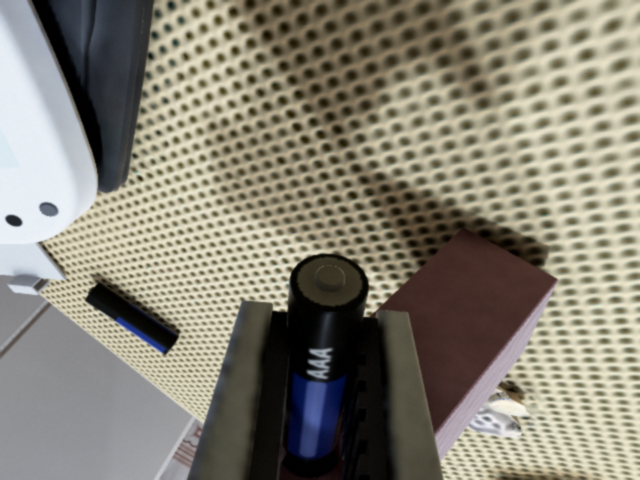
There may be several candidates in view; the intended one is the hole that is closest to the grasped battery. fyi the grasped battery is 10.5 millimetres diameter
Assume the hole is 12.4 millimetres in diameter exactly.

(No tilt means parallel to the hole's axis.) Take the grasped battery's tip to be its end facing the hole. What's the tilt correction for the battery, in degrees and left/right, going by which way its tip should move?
4° right
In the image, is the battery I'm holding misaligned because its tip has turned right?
No
